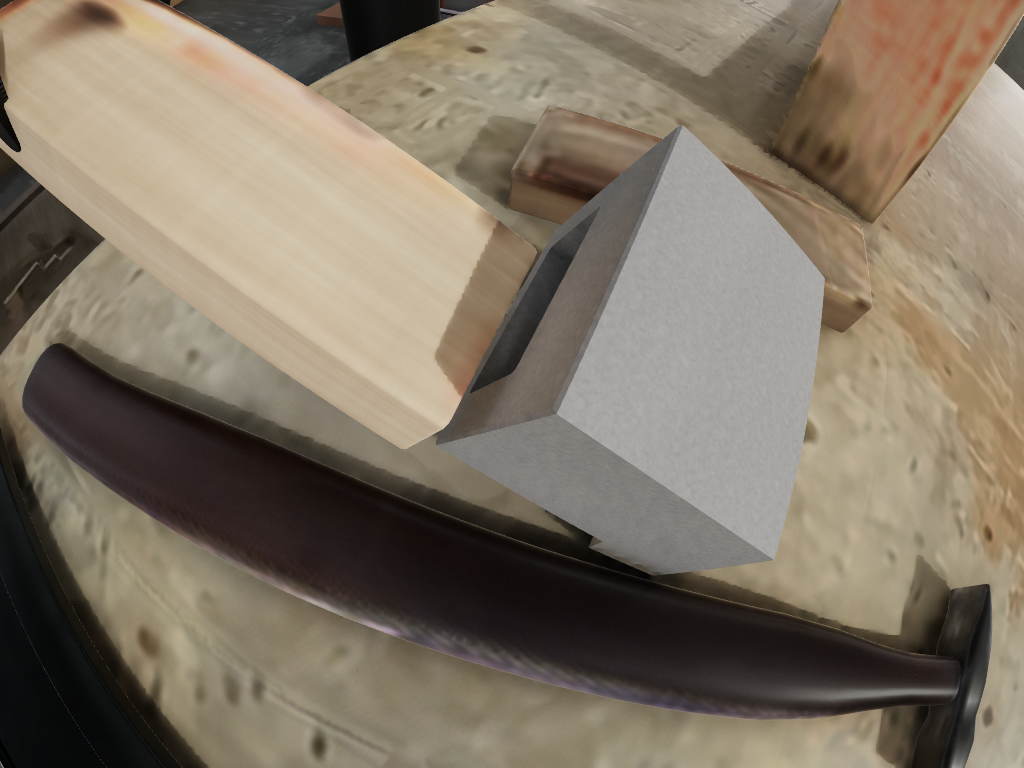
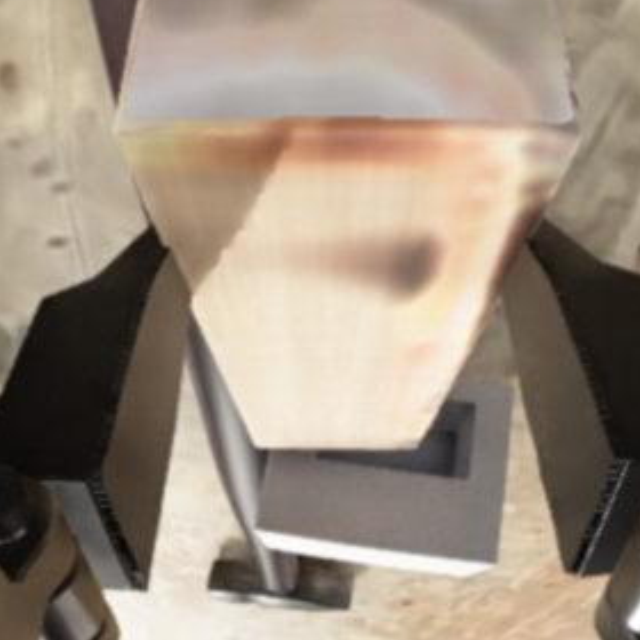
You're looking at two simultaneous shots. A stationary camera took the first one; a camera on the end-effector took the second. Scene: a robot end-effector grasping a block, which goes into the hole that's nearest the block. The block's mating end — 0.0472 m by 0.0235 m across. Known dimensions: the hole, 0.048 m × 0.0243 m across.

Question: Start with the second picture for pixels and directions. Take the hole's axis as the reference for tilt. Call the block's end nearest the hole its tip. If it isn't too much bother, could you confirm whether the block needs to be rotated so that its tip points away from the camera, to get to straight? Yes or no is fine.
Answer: No
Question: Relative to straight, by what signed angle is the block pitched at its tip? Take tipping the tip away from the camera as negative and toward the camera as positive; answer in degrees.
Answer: -2°
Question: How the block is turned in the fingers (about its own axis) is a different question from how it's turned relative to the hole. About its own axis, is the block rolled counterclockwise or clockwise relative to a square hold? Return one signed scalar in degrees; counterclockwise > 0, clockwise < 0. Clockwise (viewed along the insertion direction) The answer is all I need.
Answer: -2
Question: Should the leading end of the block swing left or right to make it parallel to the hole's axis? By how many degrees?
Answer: 0°
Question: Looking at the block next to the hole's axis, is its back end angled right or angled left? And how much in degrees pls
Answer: 0°
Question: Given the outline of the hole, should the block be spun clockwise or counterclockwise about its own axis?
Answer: Clockwise
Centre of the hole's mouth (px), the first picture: [536, 297]
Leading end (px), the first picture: [473, 348]
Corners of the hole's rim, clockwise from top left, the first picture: [551, 247], [601, 204], [513, 372], [468, 394]
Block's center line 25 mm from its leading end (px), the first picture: [375, 278]
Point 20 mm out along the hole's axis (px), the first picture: [463, 245]
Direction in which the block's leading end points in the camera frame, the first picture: [0.78, 0.55, 0.29]
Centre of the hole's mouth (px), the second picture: [395, 430]
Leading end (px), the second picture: [336, 410]
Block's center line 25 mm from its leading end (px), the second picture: [337, 387]
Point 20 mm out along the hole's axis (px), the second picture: [401, 412]
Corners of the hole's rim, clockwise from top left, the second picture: [323, 381], [477, 403], [469, 480], [310, 457]
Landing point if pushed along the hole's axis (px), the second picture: [336, 416]
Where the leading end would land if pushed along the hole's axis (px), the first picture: [497, 364]
